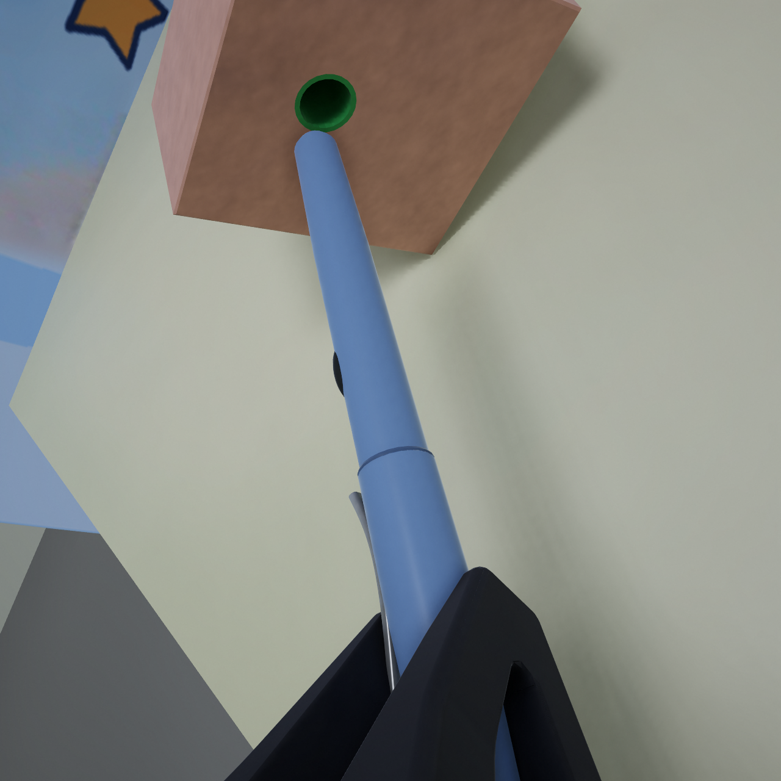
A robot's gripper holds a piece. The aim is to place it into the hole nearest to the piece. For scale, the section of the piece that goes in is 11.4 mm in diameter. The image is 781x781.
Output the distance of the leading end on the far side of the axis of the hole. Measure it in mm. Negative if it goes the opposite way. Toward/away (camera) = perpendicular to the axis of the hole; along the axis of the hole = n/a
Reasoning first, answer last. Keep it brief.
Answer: Leading end at [314, 144], hole at [325, 104]
Gap along the axis ≈ 18.7 mm
Pushed straight in, it lands at [296, 99]
Its miss has a component of 16.5 px to the near side
Scale that way ≈ 3.62 px/mm
Offset = 16.5 / 3.62 = 4.6 mm
So: -4.6

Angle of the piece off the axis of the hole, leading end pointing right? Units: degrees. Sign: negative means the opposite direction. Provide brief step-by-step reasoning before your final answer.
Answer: Leading end at [314, 144]
50 mm back along its center line: [356, 309]
If it were straight, that would be at [376, 297]
The difference has a component of 23.1 px left
At about 5.16 px/mm, that's 23.1 / 5.16 = 4.5 mm
Its back end leans asin(4.5 / 50) = 5° that way, so its leading end points right
So: 5

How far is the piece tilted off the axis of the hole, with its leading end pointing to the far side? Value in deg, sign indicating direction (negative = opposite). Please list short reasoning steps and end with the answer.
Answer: Leading end at [314, 144]
50 mm back along its center line: [356, 309]
If it were straight, that would be at [376, 297]
The difference has a component of 3.5 px to the far side
At about 3.38 px/mm, that's 3.5 / 3.38 = 1.0 mm
Its back end leans asin(1.0 / 50) = 1° that way, so its leading end points to the near side
So: -1

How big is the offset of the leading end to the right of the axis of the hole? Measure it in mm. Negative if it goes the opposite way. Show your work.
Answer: Leading end at [314, 144], hole at [325, 104]
Gap along the axis ≈ 18.7 mm
Pushed straight in, it lands at [296, 99]
Its miss has a component of 25.3 px left
Scale that way ≈ 4.03 px/mm
Offset = 25.3 / 4.03 = 6.3 mm
So: -6.3
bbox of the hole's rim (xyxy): [299, 79, 351, 128]
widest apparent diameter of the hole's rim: 54 px
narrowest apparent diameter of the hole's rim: 47 px
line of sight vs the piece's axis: 38 degrees
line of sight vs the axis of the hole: 35 degrees
